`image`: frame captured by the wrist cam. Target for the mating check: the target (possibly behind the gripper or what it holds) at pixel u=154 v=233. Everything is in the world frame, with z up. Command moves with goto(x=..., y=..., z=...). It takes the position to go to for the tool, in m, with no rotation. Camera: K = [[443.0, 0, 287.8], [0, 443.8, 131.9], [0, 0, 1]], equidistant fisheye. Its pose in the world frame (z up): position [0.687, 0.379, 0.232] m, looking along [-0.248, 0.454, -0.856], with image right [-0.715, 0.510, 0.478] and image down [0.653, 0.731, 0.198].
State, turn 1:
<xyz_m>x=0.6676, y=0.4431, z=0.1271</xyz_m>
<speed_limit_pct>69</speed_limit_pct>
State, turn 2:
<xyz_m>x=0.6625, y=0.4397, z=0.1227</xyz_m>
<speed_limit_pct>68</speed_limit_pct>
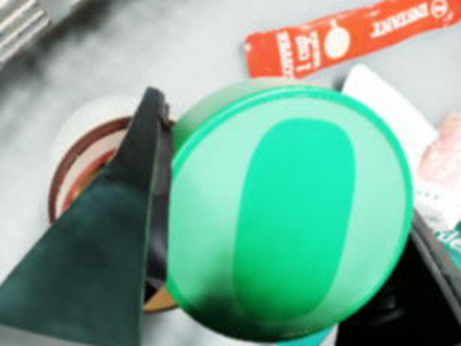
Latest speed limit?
68%
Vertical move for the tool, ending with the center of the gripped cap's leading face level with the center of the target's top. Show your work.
Now at x=0.6625, y=0.4397, z=0.1227
Move by x=0.0000, y=0.0000, z=-0.0219
x: 0.6625 + 0.0000 = 0.6625
y: 0.4397 + 0.0000 = 0.4397
z: 0.1227 - 0.0219 = 0.1008
Answer: goto(x=0.6625, y=0.4397, z=0.1008)
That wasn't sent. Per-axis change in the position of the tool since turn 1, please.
x=-0.0051, y=-0.0034, z=-0.0044
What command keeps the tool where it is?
goto(x=0.6625, y=0.4397, z=0.1227)
